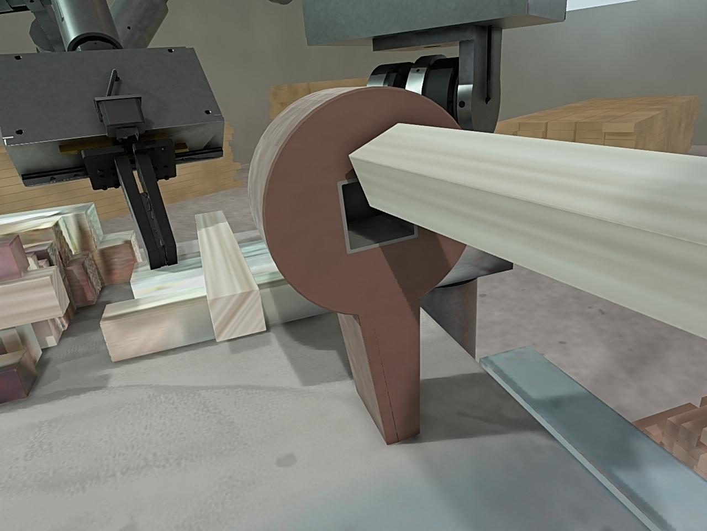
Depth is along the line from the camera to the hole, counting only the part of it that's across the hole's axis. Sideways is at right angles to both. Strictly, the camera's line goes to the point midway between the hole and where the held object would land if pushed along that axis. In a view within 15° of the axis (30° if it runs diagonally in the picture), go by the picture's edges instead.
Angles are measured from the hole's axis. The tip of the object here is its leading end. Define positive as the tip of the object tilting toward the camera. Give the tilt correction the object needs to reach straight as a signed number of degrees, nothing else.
-11
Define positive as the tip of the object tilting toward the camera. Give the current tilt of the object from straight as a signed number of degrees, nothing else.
11
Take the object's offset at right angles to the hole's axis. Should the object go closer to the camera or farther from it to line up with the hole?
Farther
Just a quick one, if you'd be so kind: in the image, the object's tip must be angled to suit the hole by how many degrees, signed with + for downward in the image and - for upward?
-5°
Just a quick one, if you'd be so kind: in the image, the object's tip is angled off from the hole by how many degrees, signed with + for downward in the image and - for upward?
+5°
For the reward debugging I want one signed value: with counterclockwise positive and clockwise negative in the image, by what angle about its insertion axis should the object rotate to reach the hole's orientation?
-18°
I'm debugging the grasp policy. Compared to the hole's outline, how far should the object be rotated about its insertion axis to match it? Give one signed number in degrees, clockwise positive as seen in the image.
18°
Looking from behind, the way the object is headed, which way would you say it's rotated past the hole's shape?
Counterclockwise.
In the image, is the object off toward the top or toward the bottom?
Top
